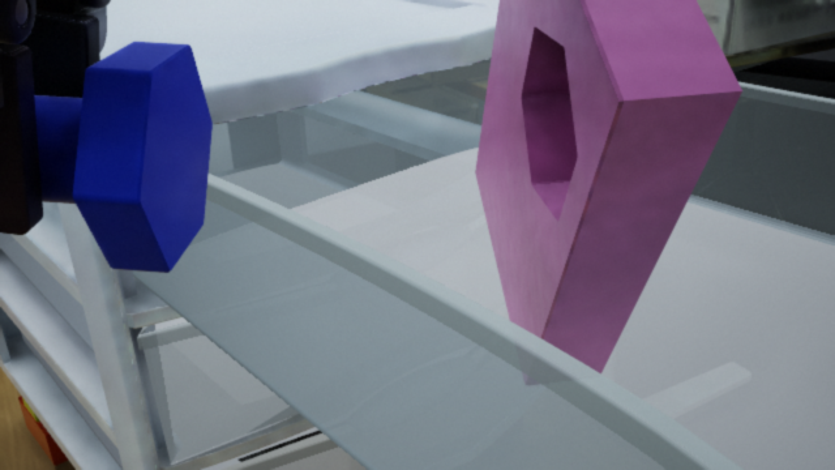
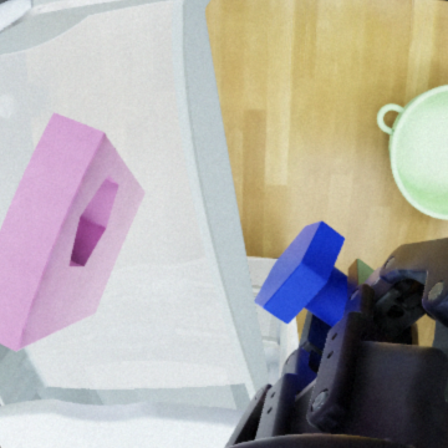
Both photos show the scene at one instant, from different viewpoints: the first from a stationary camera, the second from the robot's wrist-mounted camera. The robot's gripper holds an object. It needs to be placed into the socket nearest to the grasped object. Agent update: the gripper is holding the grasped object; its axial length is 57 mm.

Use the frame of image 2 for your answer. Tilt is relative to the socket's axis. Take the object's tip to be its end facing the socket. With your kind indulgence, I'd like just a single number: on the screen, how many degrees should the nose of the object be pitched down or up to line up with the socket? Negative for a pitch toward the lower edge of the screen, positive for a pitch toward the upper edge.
-12°
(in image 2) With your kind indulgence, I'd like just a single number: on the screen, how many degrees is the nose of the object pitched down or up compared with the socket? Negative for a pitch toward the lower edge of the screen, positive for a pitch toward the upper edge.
+12°
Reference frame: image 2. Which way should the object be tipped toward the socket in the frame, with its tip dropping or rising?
dropping
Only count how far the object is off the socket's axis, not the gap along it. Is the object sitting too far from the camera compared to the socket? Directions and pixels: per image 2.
No
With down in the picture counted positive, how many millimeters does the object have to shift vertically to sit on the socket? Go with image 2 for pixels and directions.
17.5 mm
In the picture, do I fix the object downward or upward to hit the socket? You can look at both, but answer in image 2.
Fix it downward in the picture.
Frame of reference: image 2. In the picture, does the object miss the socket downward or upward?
It misses upward in the picture.
